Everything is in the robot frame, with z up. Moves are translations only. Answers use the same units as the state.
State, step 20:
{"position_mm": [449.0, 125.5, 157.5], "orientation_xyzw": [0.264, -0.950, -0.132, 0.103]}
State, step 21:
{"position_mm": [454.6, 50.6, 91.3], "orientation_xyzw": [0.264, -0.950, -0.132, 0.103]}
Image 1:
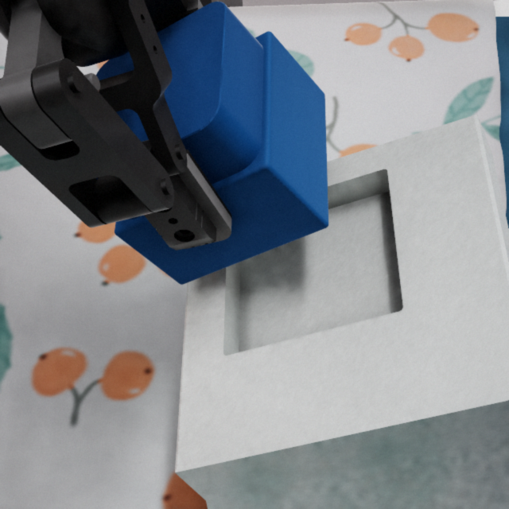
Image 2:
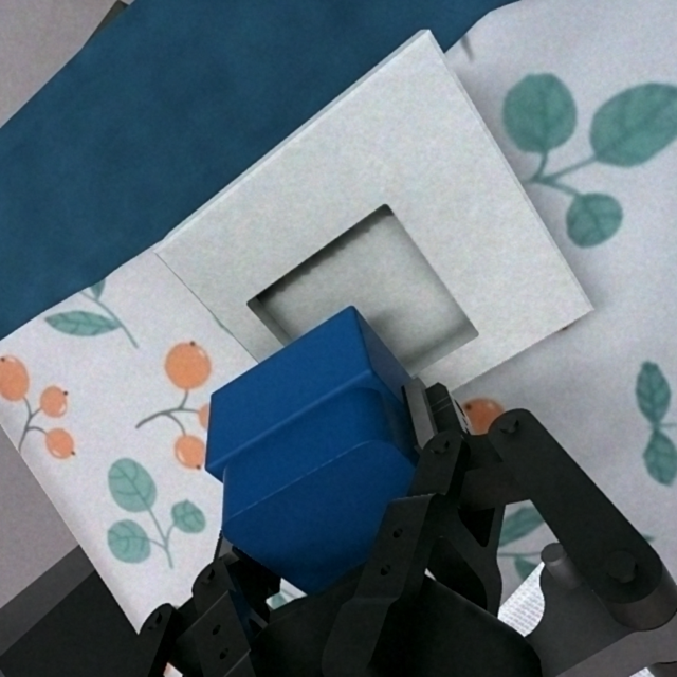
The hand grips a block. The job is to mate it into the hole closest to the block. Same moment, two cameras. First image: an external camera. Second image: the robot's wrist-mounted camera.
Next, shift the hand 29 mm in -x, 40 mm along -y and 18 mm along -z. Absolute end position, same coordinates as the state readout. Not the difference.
[425.6, 10.6, 73.3]
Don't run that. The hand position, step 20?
[449.0, 125.5, 157.5]
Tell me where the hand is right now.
[454.6, 50.6, 91.3]
